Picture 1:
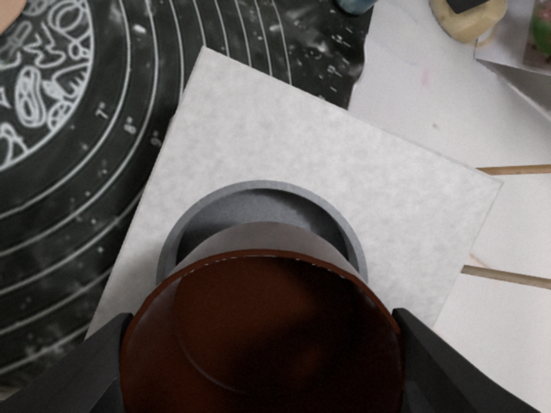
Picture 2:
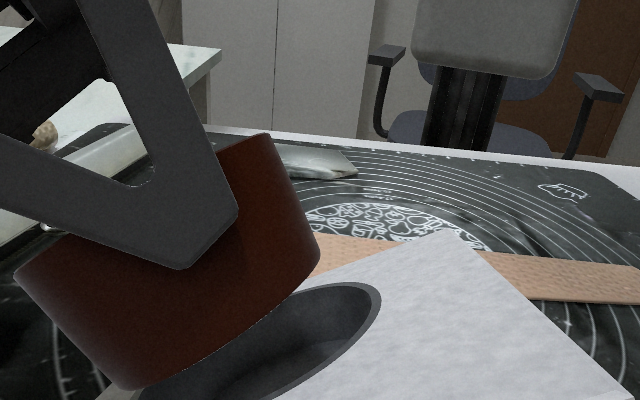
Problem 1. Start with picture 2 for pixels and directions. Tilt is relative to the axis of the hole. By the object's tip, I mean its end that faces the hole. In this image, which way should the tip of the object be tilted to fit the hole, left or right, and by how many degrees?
Left, 9 degrees
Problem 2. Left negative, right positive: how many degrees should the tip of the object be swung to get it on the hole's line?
-9°
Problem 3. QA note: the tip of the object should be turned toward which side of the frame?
Left
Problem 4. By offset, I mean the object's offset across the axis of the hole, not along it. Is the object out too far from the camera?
No
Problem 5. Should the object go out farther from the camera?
Yes
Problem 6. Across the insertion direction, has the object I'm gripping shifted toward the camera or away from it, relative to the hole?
It has shifted toward the camera.
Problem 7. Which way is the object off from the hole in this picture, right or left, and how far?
Left, 4.2 mm
